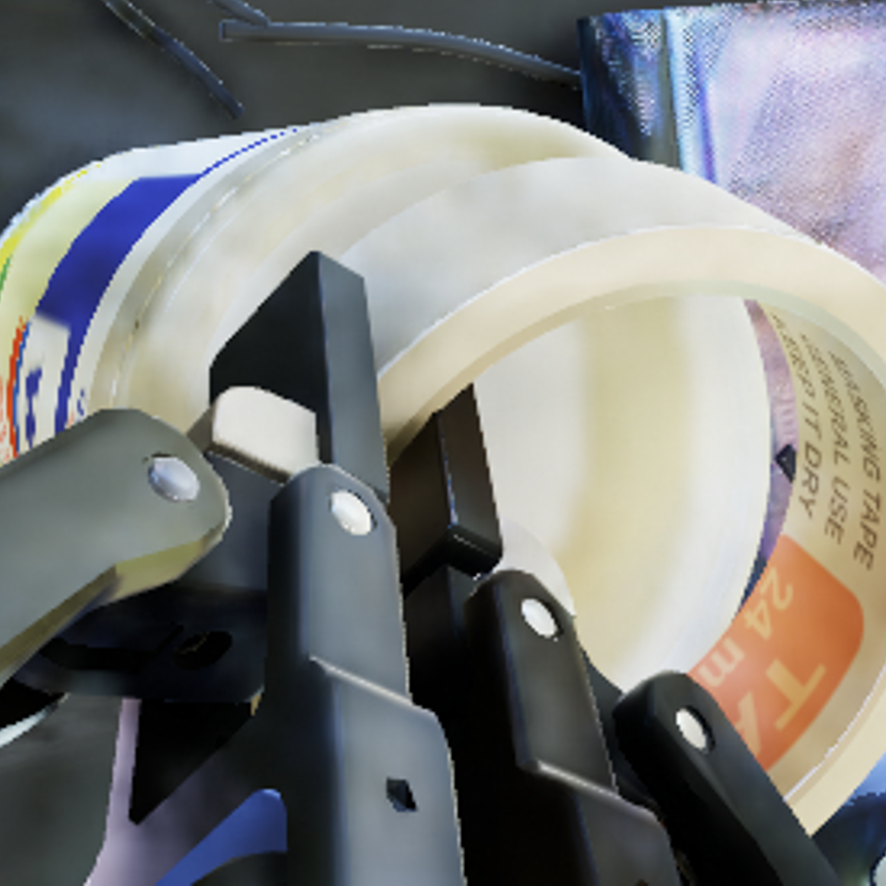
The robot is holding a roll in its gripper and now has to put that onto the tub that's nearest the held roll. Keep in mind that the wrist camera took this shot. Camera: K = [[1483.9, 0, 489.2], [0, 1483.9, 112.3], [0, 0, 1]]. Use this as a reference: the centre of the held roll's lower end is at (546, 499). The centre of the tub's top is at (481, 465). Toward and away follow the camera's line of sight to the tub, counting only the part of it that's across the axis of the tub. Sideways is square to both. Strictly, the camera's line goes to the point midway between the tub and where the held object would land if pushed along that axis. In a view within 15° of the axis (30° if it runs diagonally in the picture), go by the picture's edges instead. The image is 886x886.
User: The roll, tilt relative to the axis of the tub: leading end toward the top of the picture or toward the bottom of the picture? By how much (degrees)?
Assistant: 16° up
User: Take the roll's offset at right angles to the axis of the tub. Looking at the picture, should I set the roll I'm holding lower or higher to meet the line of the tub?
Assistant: higher
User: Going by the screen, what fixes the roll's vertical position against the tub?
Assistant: Bring it higher
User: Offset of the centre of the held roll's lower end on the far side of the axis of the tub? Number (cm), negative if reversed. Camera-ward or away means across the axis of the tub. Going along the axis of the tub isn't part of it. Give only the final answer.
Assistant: +0.07
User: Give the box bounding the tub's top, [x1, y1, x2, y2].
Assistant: [122, 113, 771, 836]
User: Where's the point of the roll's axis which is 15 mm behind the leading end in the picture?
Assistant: (593, 554)
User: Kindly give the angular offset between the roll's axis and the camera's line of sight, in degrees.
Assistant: 36
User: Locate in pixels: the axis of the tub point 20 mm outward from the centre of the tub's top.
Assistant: (542, 489)
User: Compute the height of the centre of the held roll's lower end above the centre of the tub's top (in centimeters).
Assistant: 2.07
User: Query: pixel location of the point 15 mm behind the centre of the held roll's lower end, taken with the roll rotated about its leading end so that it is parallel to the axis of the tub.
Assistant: (601, 520)
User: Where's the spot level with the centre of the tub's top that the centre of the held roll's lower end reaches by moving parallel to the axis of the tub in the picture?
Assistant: (482, 474)
